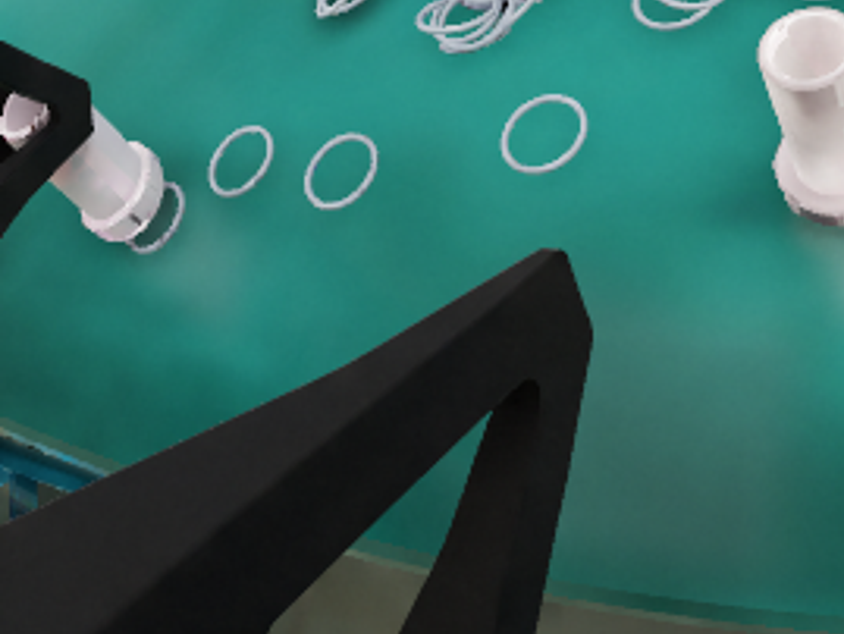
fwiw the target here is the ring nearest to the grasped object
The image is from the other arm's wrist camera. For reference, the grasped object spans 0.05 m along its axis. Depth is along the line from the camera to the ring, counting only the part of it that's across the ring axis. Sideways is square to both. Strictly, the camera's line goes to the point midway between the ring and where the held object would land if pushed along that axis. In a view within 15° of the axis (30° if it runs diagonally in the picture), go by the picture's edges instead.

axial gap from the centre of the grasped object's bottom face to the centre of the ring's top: 2.1 mm
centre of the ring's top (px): (153, 215)
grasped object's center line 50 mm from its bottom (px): (29, 101)
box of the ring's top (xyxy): [124, 180, 182, 252]
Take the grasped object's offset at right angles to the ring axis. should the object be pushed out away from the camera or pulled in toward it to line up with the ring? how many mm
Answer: pulled in toward the camera, 9.0 mm
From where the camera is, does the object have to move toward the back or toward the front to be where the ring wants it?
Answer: front
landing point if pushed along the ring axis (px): (138, 206)
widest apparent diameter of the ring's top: 79 px
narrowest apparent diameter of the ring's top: 47 px
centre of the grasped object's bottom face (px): (134, 203)
